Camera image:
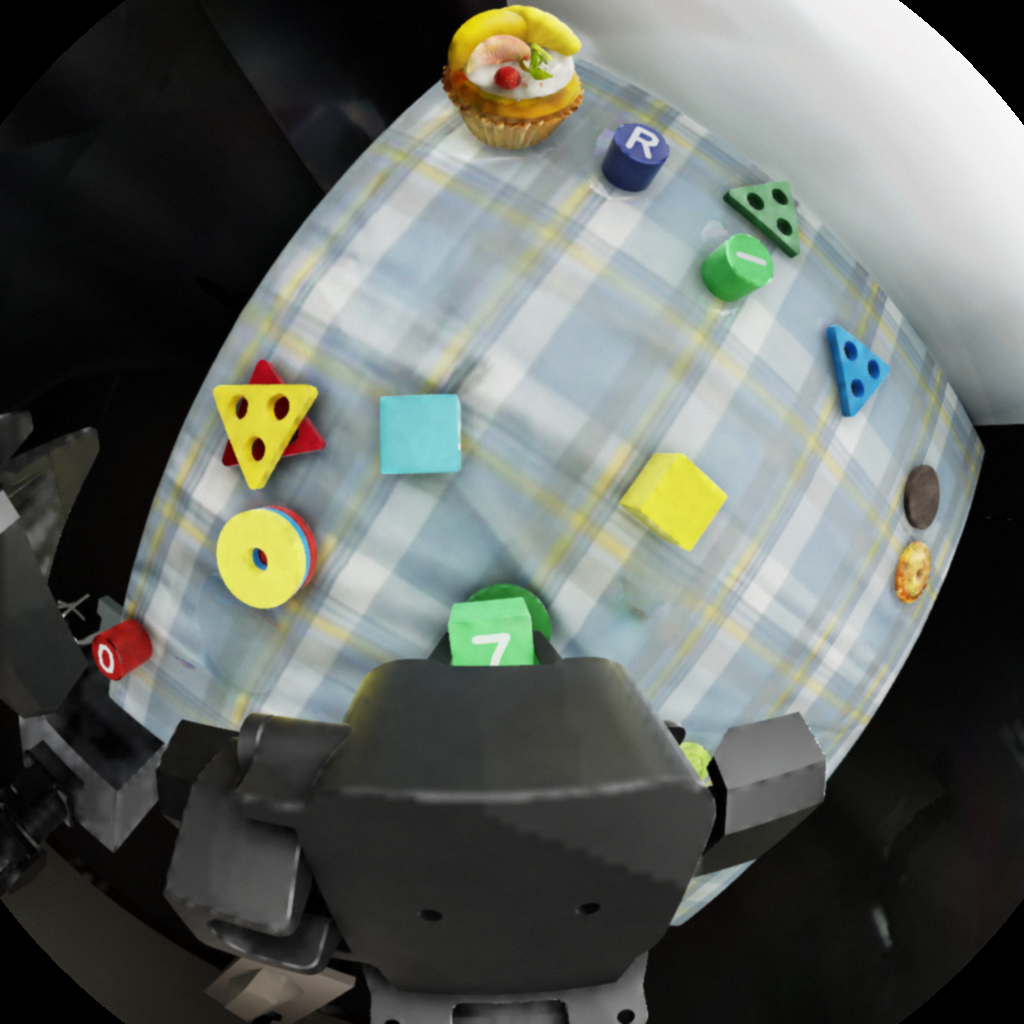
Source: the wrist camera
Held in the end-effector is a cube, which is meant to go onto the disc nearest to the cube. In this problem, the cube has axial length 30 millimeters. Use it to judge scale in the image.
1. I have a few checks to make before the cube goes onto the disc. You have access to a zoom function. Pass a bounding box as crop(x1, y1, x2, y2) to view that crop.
crop(370, 480, 600, 710)
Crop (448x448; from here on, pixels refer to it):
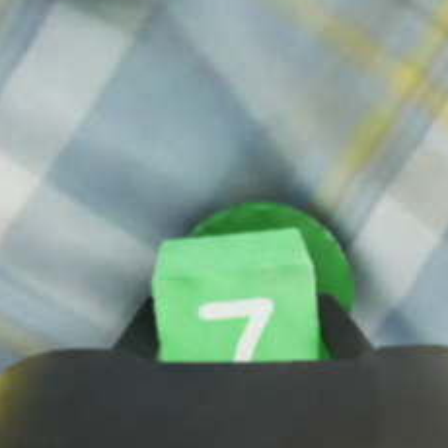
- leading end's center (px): [236, 298]
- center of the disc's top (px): [261, 299]
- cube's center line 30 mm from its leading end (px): [240, 347]
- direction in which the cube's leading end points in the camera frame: [-0.06, -0.04, 1.00]
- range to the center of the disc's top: 20.6 cm
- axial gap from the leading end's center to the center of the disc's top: 12 mm
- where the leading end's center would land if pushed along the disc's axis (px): [235, 278]
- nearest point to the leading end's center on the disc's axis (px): [263, 320]

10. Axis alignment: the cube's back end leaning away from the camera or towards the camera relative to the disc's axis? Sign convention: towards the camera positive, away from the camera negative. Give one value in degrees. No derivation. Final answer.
5

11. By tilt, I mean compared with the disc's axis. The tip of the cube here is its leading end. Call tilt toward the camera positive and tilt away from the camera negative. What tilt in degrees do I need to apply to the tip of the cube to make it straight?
+5°

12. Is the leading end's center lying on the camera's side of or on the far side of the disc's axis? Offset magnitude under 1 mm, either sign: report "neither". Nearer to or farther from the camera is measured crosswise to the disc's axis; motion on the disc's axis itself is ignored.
camera's side

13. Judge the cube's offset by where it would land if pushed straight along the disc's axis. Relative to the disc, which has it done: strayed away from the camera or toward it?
toward
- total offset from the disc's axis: 8 mm
